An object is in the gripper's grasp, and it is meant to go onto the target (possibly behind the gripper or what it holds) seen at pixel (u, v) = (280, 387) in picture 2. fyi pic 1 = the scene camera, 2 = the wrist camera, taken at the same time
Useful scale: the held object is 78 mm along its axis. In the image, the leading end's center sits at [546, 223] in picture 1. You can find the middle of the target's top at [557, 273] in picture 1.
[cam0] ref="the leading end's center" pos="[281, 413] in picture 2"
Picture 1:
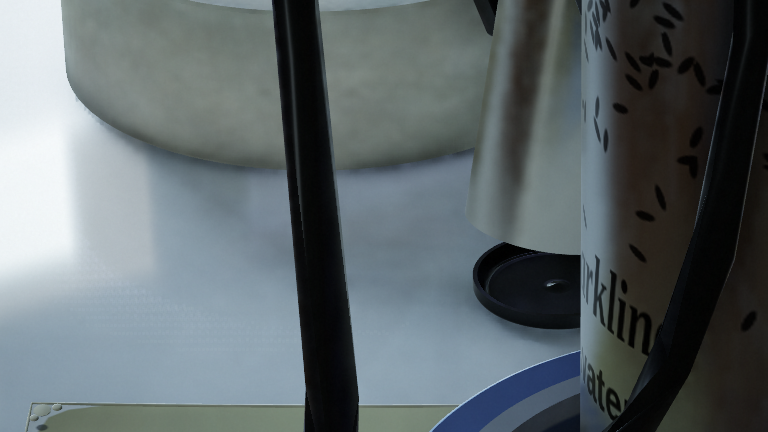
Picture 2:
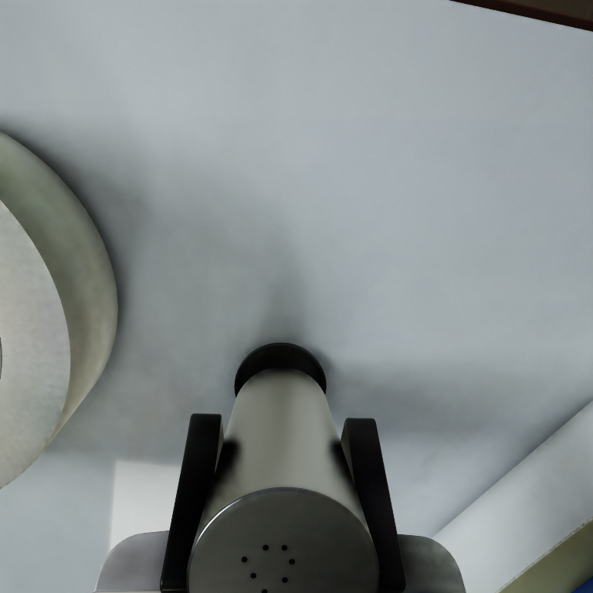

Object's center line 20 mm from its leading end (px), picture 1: [563, 124]
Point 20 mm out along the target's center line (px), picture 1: [557, 181]
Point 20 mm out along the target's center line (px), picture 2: [280, 419]
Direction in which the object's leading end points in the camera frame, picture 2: [-0.04, -0.10, 0.99]
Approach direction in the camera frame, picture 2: [-0.04, -0.31, 0.95]
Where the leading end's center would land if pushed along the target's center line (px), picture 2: [280, 394]
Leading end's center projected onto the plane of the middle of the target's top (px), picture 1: [546, 278]
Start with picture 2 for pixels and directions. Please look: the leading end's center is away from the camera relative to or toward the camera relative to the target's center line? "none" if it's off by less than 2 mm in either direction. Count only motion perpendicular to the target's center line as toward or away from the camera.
Away
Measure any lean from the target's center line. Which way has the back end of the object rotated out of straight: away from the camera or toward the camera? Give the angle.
Toward the camera, 12°
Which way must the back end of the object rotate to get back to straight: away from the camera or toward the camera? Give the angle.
Away from the camera, 12°
